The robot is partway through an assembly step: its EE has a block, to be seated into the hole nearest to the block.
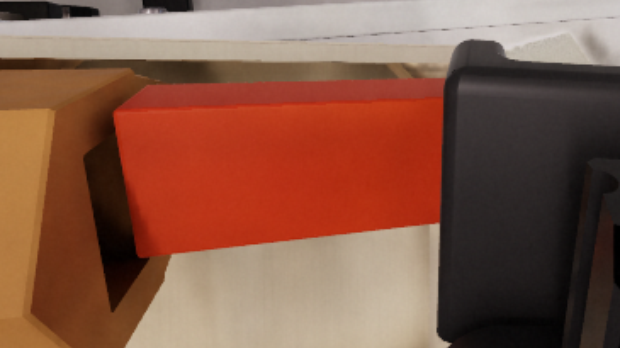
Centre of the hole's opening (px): [121, 213]
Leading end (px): [141, 168]
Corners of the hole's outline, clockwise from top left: [82, 155], [129, 121], [150, 257], [111, 314]
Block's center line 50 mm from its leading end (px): [418, 149]
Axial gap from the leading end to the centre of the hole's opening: 3.6 mm
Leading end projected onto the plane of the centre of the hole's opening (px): [117, 170]
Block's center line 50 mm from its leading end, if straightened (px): [419, 150]
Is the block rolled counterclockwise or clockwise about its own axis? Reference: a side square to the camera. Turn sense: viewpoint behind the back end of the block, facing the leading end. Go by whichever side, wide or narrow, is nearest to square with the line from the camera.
Counterclockwise
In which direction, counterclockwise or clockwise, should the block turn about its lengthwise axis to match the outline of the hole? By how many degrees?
Clockwise, 2°
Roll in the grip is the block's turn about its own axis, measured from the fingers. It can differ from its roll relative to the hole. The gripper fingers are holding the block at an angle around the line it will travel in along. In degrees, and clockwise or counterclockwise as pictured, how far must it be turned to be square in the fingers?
3 degrees, counterclockwise
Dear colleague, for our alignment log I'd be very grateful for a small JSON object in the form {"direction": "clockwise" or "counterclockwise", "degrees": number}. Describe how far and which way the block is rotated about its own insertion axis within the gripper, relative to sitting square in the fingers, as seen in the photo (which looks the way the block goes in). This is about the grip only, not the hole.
{"direction": "clockwise", "degrees": 3}
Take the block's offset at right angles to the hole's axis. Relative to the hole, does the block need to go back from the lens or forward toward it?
Back from the lens, 1.9 mm.
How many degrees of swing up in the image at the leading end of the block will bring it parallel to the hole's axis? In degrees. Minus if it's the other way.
0
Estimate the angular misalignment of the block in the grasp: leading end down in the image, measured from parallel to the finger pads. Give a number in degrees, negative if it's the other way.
0
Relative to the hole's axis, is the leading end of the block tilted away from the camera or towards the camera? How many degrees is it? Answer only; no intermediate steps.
Towards, 2°
